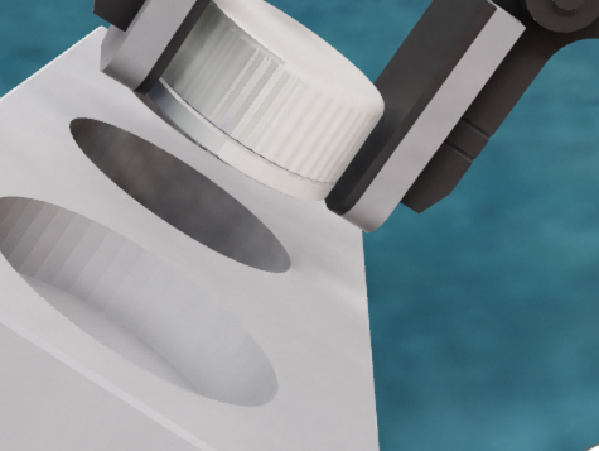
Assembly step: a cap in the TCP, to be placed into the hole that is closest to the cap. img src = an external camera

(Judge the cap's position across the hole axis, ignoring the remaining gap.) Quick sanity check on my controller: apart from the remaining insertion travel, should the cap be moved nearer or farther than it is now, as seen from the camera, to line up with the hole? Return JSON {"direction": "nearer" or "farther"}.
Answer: {"direction": "farther"}

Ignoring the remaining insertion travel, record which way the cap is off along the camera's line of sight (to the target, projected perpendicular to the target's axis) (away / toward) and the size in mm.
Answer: Toward, 3.1 mm

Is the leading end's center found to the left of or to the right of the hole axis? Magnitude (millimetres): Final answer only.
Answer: Right, 1.1 mm

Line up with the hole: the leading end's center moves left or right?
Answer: Left

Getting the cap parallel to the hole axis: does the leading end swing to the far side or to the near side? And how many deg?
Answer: Near side, 3.9°

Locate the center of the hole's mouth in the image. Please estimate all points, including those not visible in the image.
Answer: (182, 193)

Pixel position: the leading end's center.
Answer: (233, 133)

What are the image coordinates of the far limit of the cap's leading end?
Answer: (247, 111)

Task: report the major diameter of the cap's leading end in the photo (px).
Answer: 227 px

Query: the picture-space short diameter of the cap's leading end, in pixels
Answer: 55 px

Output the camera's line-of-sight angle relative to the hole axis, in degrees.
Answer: 76.9°

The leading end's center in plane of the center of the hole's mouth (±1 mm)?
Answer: No

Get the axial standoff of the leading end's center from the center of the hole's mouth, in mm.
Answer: 12.3 mm

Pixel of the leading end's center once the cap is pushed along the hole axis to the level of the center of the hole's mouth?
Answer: (185, 202)

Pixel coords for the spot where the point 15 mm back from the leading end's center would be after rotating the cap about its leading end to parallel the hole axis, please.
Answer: (291, 47)
